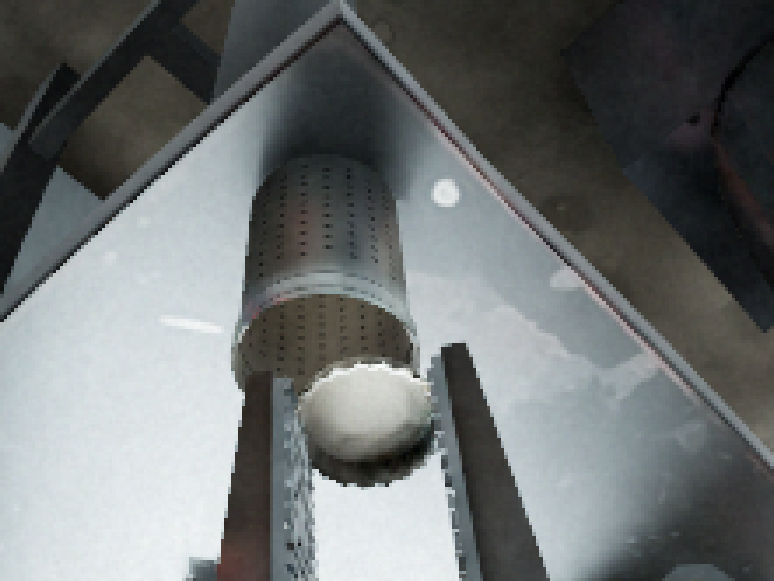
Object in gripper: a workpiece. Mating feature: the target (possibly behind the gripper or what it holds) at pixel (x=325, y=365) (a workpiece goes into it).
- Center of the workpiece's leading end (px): (367, 408)
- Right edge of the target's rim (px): (418, 361)
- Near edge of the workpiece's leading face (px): (365, 352)
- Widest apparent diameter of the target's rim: 185 px
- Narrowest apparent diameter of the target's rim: 133 px
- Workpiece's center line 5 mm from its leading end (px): (368, 425)
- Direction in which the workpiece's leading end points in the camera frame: [-0.07, -0.42, 0.90]
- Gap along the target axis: 14.5 mm
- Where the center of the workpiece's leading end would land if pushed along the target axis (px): (363, 356)
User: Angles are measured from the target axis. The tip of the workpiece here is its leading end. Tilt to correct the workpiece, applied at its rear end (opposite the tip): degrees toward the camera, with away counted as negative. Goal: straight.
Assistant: -8°
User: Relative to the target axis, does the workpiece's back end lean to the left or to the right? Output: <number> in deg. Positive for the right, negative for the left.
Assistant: 0
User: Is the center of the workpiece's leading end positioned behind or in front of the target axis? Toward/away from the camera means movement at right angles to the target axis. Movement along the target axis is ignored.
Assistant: In front
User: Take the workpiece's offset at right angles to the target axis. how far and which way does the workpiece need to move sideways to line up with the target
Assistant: 7.6 mm left
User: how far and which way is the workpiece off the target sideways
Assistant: 7.6 mm right
